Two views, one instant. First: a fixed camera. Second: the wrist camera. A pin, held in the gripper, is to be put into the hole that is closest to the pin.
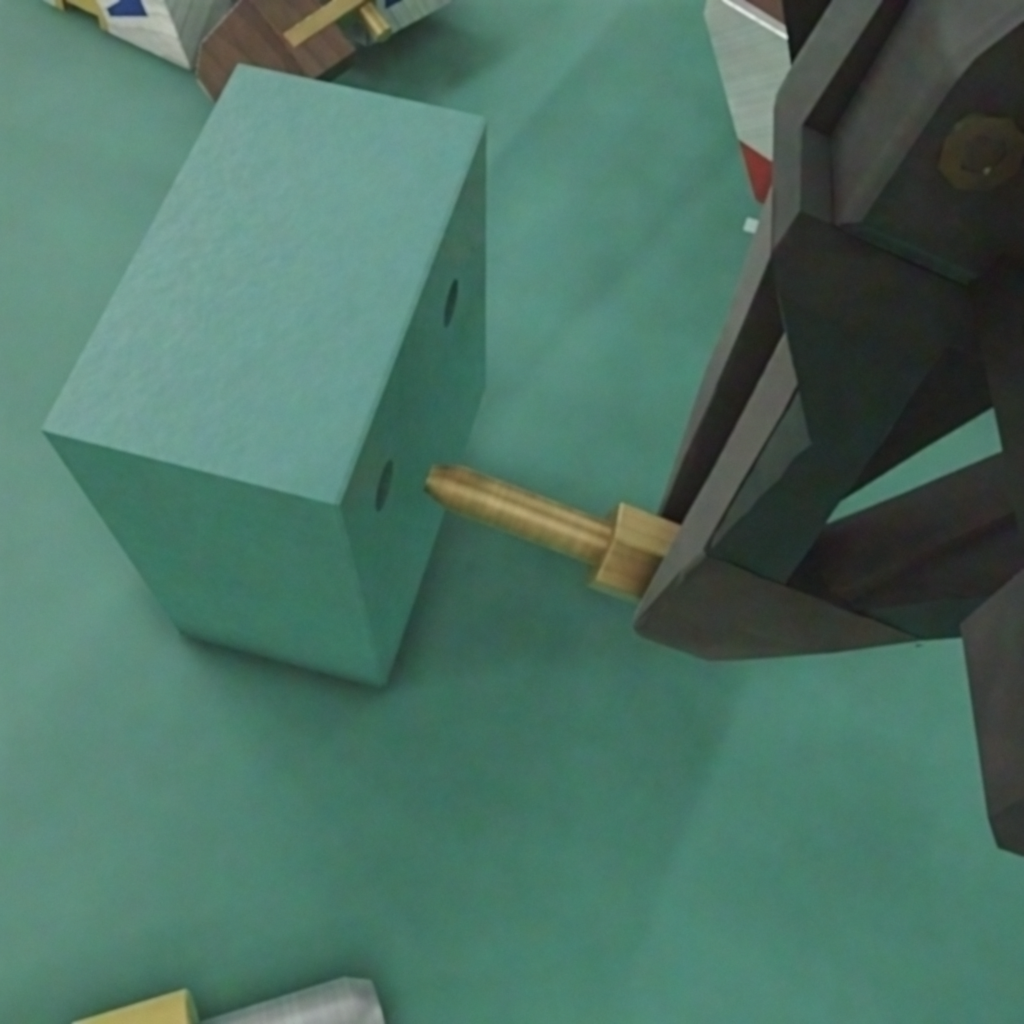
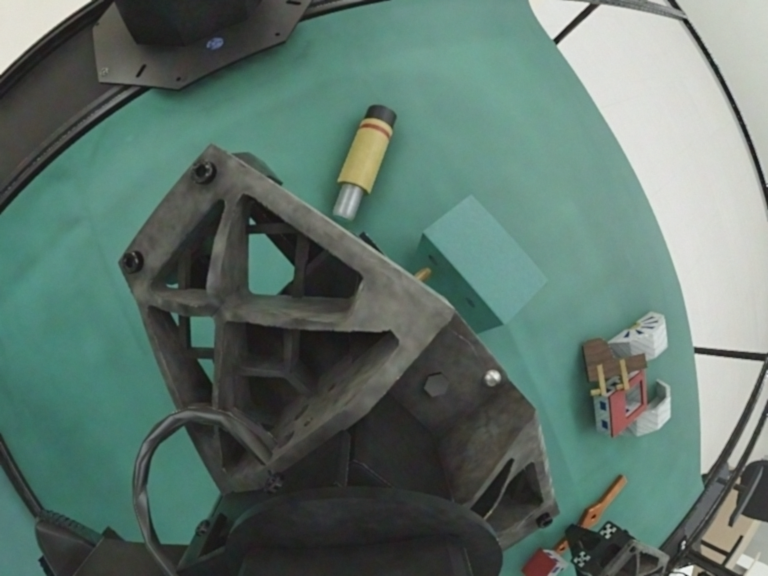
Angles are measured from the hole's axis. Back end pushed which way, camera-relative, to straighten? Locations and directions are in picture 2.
Toward the camera.
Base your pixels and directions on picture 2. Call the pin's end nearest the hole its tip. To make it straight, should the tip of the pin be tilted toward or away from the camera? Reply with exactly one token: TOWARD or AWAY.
AWAY
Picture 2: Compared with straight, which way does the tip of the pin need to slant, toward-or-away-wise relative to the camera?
Away from the camera
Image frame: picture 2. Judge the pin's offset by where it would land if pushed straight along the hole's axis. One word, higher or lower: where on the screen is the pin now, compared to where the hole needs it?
lower
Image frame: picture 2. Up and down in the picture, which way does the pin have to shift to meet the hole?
Up
